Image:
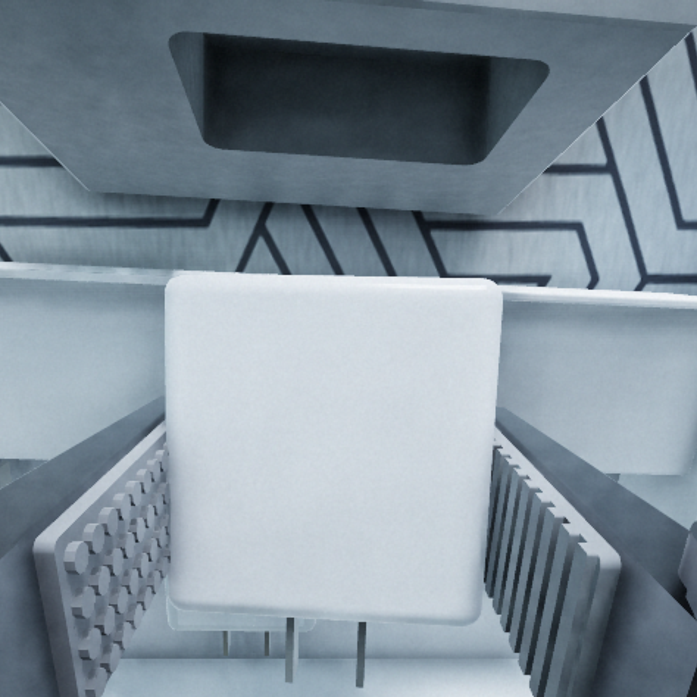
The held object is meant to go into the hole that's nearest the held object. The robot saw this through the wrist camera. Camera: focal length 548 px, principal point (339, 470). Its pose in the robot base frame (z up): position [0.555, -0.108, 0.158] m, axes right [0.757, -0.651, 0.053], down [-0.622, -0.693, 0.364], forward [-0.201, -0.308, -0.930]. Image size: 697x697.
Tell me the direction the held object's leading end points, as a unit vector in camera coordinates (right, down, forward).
[0.03, -0.99, -0.13]
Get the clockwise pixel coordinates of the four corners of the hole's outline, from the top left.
(162, 29), (559, 61), (479, 166), (206, 148)
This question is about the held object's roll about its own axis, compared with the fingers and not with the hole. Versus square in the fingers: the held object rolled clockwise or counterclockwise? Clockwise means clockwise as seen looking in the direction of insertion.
Counterclockwise
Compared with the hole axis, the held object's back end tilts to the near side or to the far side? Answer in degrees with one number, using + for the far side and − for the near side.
+1
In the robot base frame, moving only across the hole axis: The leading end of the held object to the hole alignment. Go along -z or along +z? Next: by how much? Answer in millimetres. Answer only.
4.2 mm -z
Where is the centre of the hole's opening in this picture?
(353, 112)
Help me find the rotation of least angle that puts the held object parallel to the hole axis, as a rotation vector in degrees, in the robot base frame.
[0, 0, 0]
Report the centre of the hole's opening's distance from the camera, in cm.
11.0 cm
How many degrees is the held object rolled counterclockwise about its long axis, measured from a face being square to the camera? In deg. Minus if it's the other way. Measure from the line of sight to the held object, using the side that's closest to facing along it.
+5
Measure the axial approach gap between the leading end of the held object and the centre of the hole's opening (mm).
30.0
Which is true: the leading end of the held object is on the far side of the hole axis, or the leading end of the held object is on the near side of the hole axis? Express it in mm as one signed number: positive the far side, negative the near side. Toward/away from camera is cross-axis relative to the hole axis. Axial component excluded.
-4.5
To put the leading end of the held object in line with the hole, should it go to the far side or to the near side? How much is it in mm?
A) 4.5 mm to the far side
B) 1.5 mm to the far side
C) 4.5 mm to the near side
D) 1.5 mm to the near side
A
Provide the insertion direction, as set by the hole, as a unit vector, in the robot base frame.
[0.67, 0.70, -0.25]
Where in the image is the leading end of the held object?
(337, 291)
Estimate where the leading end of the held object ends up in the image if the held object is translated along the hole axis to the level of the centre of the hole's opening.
(343, 96)
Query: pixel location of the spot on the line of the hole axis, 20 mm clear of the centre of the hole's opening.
(349, 236)
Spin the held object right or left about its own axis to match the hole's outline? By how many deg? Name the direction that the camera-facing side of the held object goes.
8 degrees right
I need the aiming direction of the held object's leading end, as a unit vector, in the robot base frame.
[0.67, 0.71, -0.24]
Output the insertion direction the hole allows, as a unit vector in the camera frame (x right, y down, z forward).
[0.03, -0.99, -0.12]
